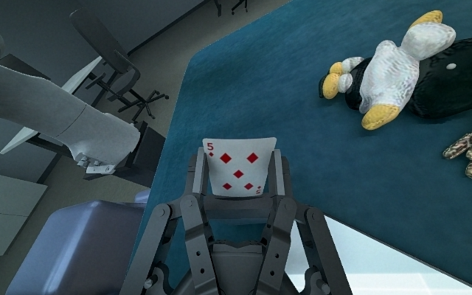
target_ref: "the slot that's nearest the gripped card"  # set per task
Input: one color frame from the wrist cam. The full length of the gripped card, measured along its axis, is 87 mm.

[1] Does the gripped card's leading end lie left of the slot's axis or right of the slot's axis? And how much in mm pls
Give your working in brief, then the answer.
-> Leading end at (237, 195), slot at (239, 198)
Gap along the axis ≈ 3.3 mm
Pushed straight in, it lands at (237, 197)
Its miss has a component of 1.2 px left
Scale that way ≈ 0.88 px/mm
Offset = 1.2 / 0.88 = 1.4 mm
Answer: Left, 1.4 mm

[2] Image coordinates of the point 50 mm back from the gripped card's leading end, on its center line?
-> (238, 168)

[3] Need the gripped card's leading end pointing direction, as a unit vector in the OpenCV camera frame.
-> [-0.01, 0.70, 0.71]

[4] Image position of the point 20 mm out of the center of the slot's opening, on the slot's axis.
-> (238, 190)

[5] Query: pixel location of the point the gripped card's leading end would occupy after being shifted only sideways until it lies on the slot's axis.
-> (238, 197)

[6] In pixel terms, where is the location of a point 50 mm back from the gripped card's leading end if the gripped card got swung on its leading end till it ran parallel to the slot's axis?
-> (234, 169)
